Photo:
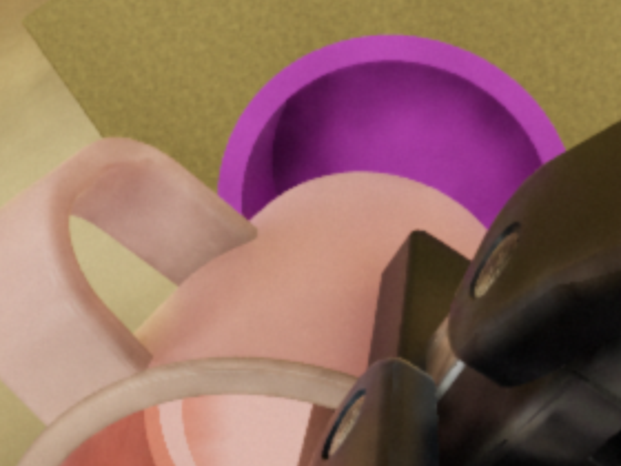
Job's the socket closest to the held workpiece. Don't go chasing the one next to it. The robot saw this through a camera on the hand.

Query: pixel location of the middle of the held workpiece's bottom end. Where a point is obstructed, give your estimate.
(372, 301)

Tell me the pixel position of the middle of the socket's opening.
(393, 213)

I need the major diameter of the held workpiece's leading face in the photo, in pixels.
291

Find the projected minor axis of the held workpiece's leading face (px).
250

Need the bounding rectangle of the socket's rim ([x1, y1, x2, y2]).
[242, 60, 551, 356]

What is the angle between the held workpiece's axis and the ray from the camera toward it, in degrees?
32

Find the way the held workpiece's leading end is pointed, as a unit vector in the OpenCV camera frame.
[0.18, -0.31, 0.93]

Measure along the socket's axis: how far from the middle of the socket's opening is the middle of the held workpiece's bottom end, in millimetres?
26.4 mm

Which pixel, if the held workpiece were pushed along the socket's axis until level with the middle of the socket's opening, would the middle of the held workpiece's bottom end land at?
(390, 241)

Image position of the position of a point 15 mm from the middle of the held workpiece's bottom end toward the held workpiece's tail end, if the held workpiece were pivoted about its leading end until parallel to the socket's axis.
(360, 344)

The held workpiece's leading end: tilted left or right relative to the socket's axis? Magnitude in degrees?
0 deg

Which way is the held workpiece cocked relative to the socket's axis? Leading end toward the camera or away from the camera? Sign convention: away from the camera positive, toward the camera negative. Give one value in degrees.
-6

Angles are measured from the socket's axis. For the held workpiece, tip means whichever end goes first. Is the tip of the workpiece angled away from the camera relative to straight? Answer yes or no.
no

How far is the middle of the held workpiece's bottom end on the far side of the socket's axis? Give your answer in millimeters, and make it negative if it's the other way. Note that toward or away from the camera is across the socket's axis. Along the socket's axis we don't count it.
5.6

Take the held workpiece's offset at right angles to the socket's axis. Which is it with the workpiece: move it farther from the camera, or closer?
Move it closer to the camera, 5.6 mm.
